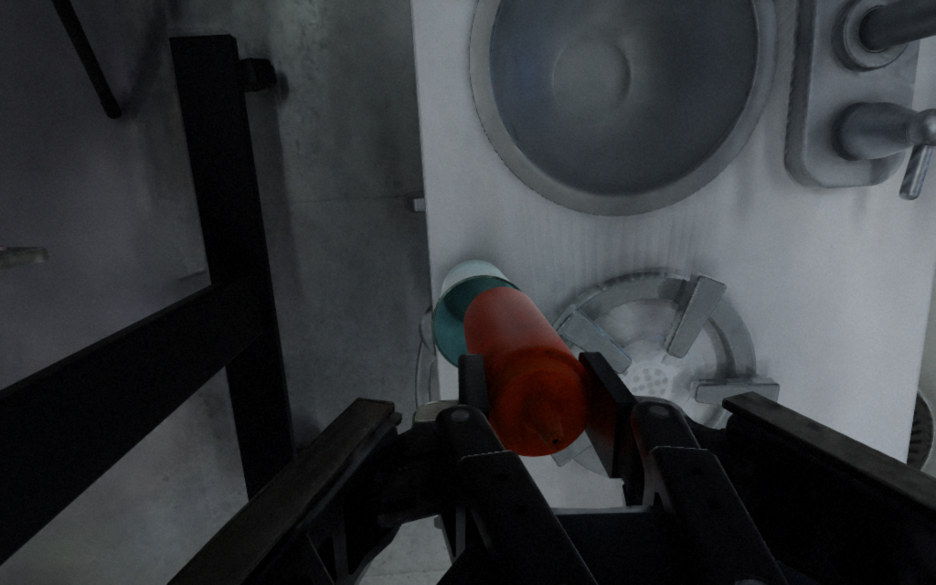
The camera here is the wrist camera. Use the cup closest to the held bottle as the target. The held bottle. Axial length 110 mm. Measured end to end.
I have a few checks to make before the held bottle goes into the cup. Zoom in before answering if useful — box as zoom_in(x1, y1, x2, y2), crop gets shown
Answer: zoom_in(350, 240, 600, 490)
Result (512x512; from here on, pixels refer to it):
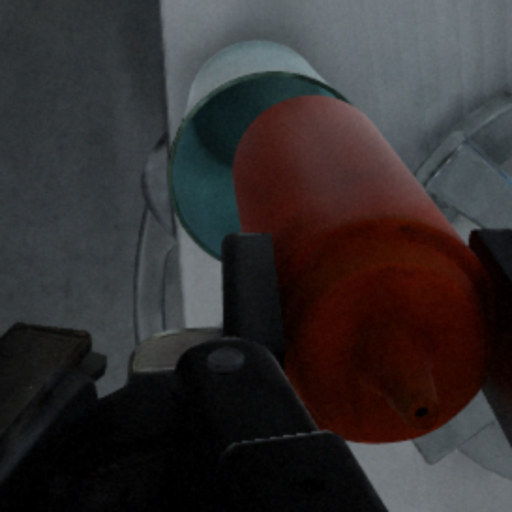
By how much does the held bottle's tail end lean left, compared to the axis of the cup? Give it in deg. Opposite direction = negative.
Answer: -1
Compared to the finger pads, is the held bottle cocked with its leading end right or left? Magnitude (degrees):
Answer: Left, 1 degree
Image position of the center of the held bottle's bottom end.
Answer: (310, 169)
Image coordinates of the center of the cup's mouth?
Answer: (273, 175)
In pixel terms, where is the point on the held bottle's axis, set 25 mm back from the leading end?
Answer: (325, 205)
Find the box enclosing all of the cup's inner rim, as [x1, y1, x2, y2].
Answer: [172, 76, 373, 268]
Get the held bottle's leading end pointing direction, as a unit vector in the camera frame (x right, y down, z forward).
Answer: [-0.06, -0.23, 0.97]
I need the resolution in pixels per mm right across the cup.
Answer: 4.5
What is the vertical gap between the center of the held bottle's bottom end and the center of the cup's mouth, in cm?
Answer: 0.56 cm
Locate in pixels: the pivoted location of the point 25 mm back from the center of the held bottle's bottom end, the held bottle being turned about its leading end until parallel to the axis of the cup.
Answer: (323, 206)
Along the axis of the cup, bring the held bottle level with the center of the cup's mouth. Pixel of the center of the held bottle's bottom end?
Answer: (307, 162)
